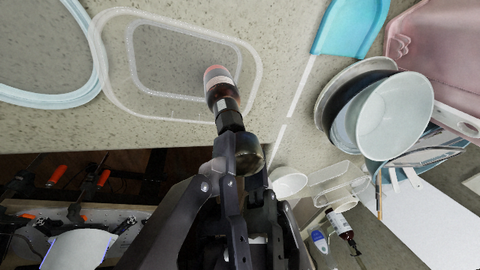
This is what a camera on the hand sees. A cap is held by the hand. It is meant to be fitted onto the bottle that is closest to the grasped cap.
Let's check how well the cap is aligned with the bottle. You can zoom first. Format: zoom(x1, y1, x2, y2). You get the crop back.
zoom(200, 90, 300, 190)
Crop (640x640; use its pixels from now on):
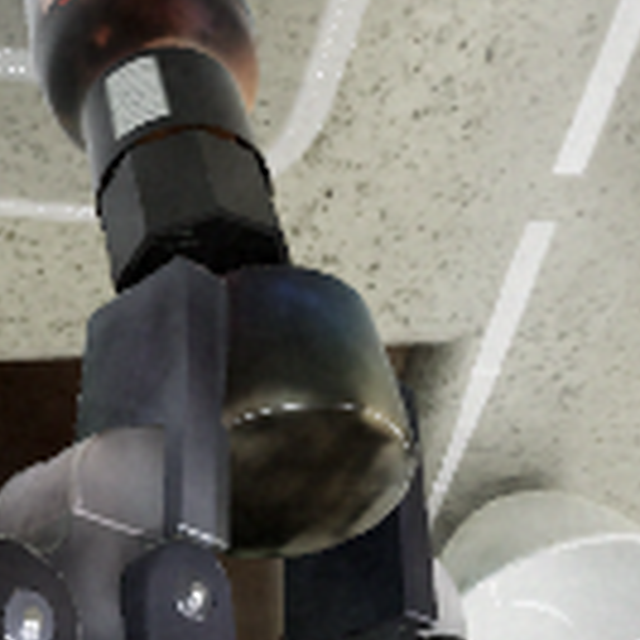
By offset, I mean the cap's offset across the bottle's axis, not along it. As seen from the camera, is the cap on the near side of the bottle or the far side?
far
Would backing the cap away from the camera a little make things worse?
Yes
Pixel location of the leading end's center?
[260, 349]
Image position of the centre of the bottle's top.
[208, 284]
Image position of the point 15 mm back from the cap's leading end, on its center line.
[280, 430]
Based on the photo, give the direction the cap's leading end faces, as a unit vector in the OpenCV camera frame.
[-0.17, -0.68, 0.71]
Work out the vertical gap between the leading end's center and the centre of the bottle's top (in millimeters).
12
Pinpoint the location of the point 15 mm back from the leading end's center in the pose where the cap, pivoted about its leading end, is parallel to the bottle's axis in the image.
[284, 426]
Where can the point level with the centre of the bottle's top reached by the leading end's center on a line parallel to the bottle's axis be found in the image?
[243, 296]
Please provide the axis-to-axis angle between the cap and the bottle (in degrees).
3
